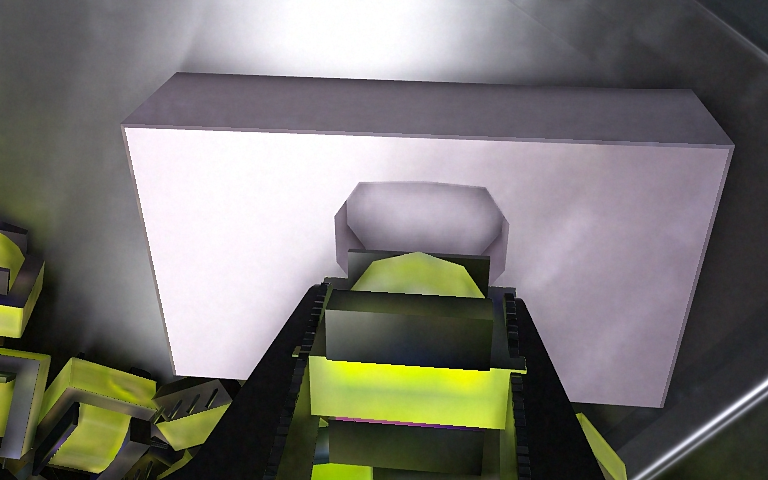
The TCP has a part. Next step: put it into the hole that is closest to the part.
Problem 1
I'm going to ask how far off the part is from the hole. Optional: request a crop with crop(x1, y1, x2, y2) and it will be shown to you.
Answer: crop(180, 10, 650, 480)
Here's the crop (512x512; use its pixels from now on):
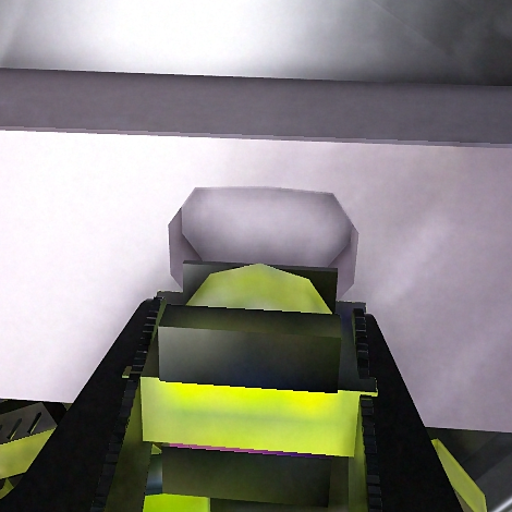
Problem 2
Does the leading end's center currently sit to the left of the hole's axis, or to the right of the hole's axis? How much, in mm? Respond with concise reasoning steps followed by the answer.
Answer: Leading end at (259, 324), hole at (261, 254)
Gap along the axis ≈ 15.3 mm
Pushed straight in, it lands at (266, 256)
Its miss has a component of 4.9 px to the right
Scale that way ≈ 7.4 px/mm
Offset = 4.9 / 7.4 = 0.7 mm
Answer: 0.7 mm right
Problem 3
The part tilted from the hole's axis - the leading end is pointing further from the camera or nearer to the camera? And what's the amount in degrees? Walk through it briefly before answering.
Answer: If it were straight, the part would be seen about 37° from end-on
It's seen about 29° from end-on
Its tail end leans 37 - 29 = 8° nearer to the camera, so its leading end points further from the camera
Answer: 8° further
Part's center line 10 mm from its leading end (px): (253, 369)
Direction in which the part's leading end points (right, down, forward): [0.11, -0.39, 0.91]
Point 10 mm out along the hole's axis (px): (257, 296)
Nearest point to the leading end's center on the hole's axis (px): (254, 322)
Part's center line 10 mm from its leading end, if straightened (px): (254, 380)
